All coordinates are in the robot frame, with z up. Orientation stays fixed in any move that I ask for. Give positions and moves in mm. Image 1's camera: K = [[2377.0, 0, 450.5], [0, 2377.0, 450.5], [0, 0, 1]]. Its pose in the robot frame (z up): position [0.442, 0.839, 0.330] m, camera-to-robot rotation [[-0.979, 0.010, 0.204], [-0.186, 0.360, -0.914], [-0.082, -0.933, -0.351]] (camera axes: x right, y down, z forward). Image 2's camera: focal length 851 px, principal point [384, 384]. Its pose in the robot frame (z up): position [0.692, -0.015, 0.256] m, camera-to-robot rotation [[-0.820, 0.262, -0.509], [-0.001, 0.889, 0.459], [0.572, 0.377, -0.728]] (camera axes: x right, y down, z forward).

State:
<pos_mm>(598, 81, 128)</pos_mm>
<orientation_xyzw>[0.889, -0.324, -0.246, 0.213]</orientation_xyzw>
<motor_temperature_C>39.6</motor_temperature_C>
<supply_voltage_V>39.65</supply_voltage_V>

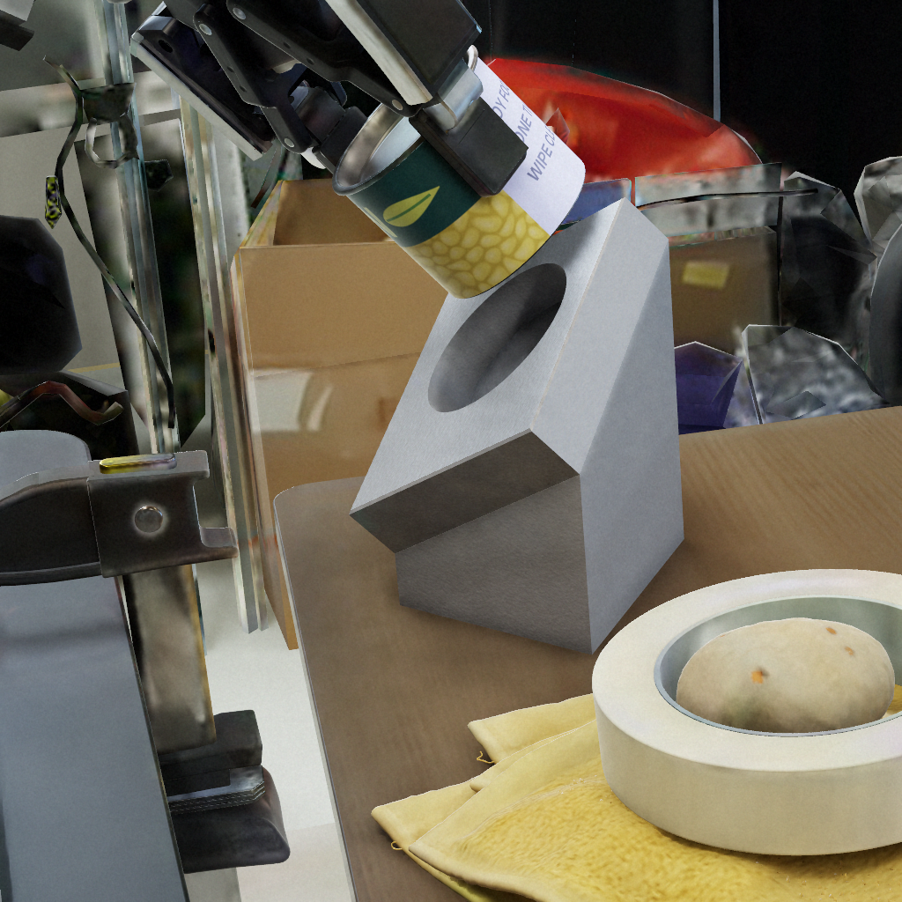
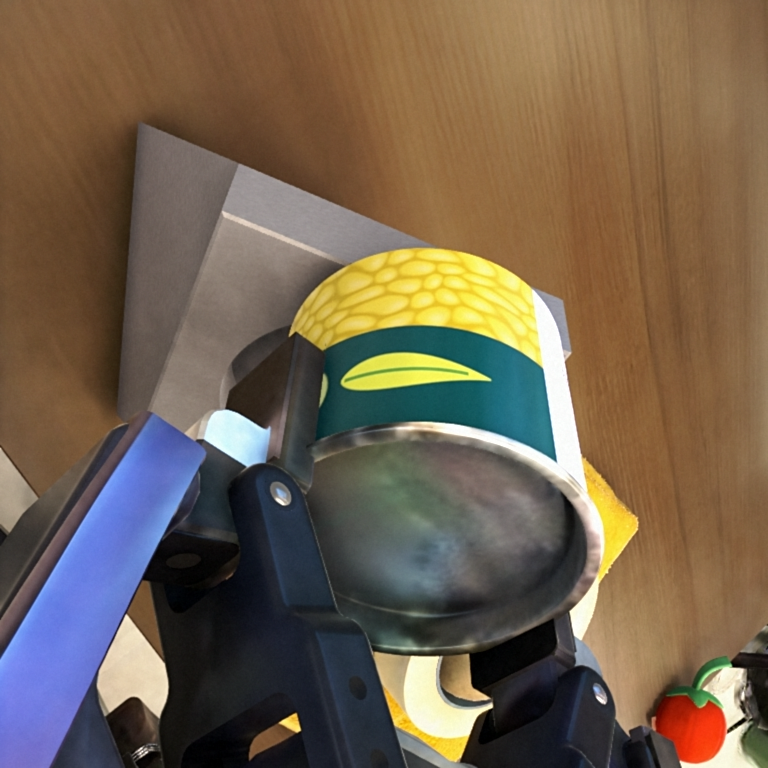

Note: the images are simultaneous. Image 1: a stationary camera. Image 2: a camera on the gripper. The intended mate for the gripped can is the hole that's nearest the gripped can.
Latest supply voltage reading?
39.65 V
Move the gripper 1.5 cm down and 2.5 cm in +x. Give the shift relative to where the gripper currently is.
(25, 0, -15)
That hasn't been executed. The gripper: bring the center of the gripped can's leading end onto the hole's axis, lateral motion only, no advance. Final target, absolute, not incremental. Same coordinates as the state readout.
(611, 110, 108)
